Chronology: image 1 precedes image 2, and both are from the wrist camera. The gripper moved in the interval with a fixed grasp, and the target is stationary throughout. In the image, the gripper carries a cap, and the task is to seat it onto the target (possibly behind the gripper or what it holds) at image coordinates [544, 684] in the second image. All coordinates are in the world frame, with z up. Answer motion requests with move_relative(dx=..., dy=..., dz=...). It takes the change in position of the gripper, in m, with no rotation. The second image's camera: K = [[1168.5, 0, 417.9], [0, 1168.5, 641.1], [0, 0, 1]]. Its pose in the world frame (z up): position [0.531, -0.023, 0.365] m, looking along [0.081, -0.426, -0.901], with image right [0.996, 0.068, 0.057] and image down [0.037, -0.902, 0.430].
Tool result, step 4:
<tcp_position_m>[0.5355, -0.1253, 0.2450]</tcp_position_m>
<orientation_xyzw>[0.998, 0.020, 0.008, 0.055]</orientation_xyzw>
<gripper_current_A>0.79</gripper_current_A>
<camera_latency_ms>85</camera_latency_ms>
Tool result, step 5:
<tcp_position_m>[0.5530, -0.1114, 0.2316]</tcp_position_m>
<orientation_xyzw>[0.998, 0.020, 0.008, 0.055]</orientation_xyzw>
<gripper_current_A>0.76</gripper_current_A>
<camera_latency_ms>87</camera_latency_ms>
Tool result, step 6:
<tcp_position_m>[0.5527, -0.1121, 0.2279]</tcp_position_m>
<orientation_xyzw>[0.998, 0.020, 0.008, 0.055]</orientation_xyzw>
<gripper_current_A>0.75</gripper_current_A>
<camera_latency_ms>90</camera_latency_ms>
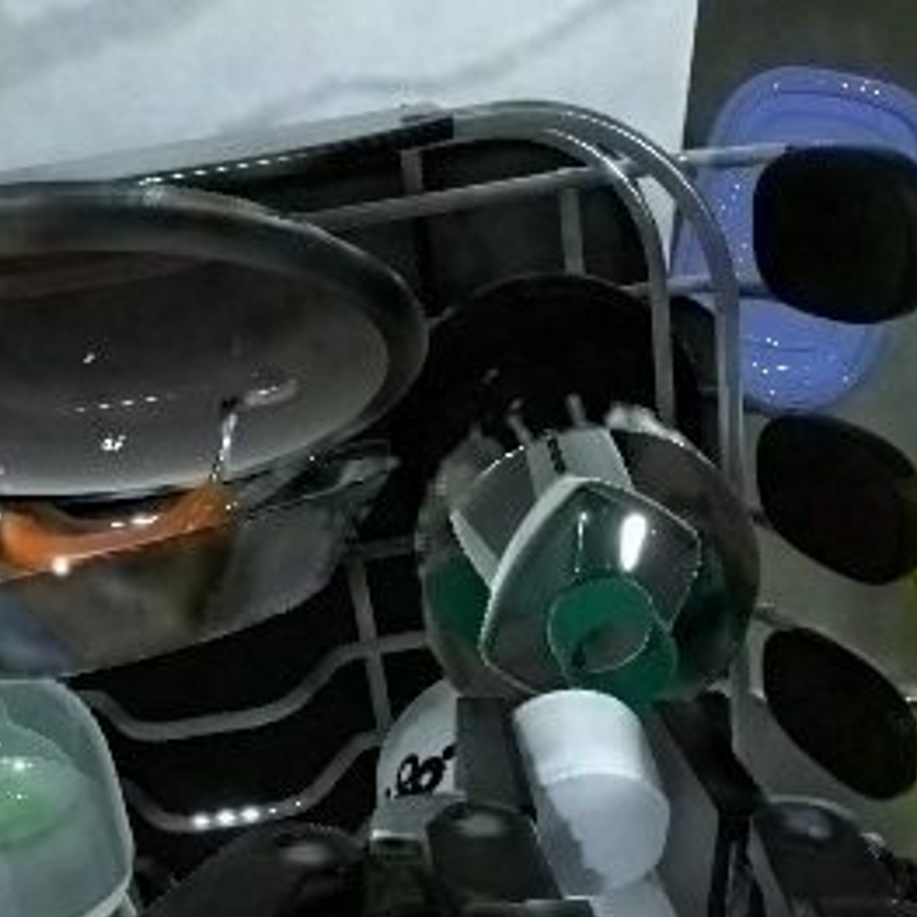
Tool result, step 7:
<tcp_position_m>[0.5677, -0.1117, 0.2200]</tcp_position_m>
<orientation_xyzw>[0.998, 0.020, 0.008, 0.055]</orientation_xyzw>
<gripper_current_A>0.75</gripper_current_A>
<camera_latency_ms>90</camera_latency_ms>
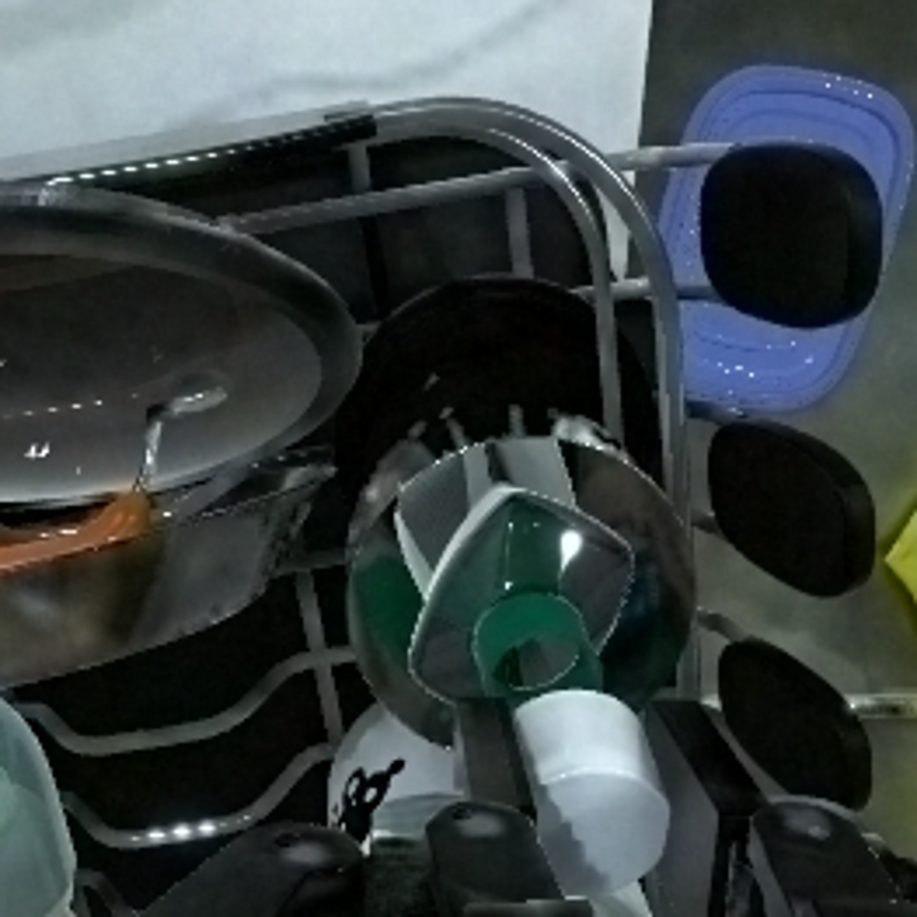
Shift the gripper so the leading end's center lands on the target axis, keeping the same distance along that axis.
move_relative(dx=0.0013, dy=-0.0029, dz=0.0000)
